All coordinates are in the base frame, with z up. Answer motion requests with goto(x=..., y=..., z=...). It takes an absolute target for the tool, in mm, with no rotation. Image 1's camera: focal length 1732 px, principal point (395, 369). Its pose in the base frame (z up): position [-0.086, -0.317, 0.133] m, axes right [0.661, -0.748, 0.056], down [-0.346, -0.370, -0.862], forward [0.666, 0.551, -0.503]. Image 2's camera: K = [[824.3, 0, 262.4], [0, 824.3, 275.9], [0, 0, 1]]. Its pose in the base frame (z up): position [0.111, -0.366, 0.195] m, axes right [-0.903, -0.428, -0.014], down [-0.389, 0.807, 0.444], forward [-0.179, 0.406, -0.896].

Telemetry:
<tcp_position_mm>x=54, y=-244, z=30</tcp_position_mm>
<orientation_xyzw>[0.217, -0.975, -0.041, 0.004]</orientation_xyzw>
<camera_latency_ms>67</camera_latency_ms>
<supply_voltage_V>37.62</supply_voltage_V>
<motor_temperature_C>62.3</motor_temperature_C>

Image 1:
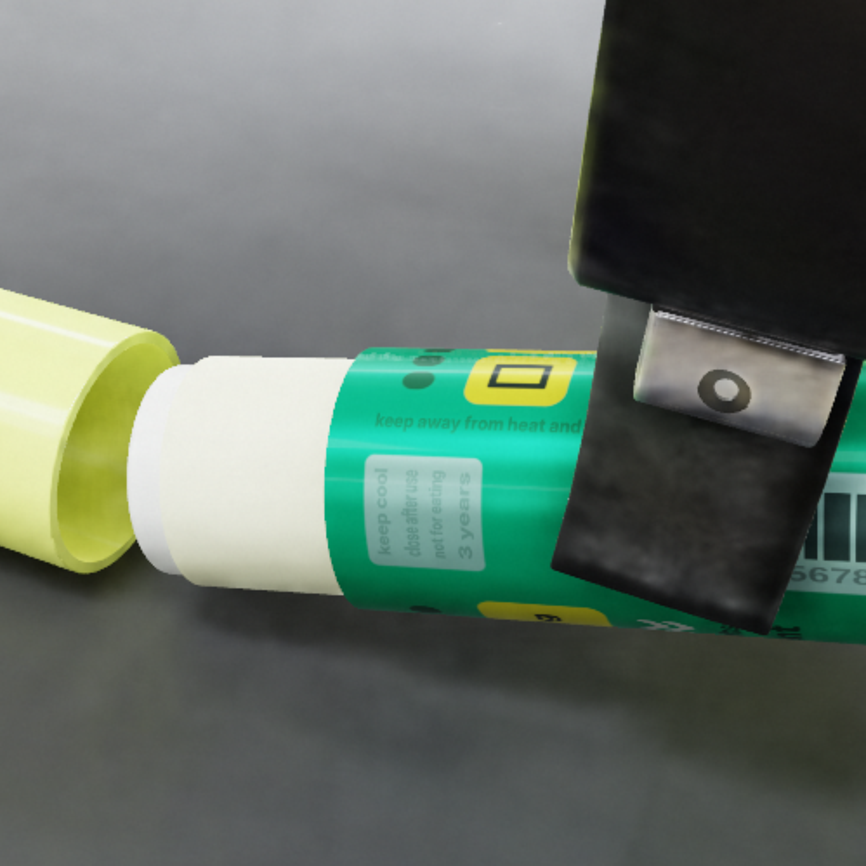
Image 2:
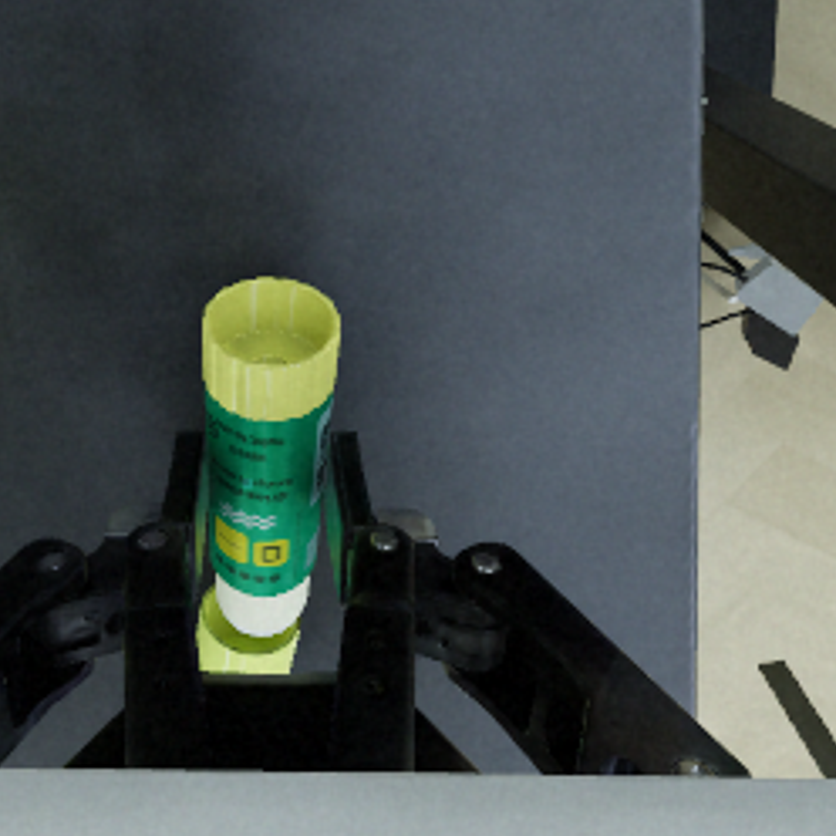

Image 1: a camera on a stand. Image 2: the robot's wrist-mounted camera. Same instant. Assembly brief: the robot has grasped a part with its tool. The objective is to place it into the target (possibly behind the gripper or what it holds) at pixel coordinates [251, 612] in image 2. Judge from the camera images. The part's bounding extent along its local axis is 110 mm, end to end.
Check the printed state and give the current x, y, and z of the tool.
x=54, y=-244, z=30
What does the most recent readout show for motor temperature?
62.3 C
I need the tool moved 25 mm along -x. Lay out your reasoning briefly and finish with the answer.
Now at x=54, y=-244, z=30
Move by x=-25, y=0, z=0
x: 54 - 25 = 29
y: -244 + 0 = -244
z: 30 + 0 = 30
Answer: goto(x=29, y=-244, z=30)
